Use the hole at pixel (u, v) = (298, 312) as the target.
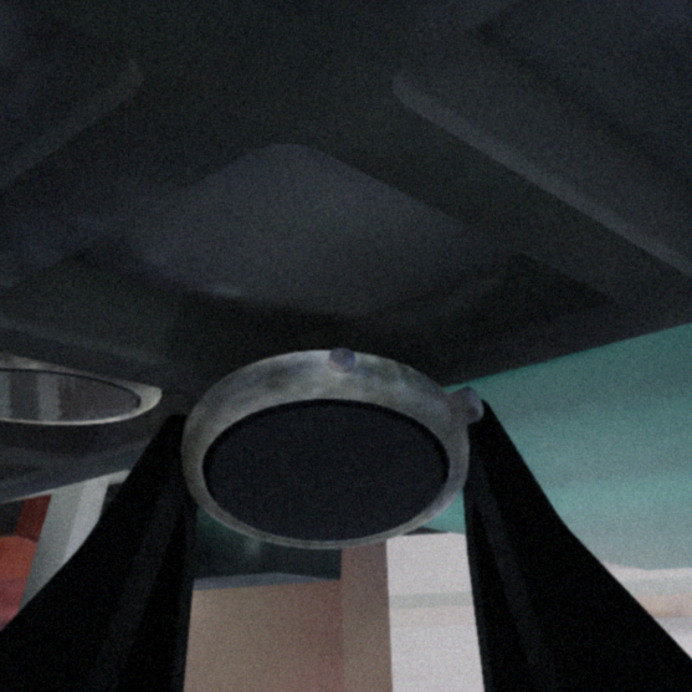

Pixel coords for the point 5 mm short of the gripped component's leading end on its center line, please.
[327, 462]
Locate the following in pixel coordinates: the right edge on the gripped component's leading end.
[463, 437]
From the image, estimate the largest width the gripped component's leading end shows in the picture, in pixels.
277 px
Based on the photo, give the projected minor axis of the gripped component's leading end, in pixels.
169 px
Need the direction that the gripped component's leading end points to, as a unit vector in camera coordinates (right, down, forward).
[-0.05, -0.72, 0.69]
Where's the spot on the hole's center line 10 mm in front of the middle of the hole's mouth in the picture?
[297, 383]
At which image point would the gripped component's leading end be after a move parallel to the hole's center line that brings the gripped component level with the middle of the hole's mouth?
[327, 376]
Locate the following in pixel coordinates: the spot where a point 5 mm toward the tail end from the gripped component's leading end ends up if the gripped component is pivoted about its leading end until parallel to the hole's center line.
[327, 467]
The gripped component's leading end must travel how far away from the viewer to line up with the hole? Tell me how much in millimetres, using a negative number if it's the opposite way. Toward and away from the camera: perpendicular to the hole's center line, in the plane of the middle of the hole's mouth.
-29.8
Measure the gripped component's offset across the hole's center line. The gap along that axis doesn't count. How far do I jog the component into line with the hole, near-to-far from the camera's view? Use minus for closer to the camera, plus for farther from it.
-29.8 mm
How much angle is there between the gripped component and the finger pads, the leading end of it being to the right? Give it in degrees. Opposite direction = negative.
0
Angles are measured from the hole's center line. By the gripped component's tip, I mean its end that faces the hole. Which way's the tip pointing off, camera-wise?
Away from the camera.
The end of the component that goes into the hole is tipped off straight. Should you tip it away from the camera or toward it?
toward
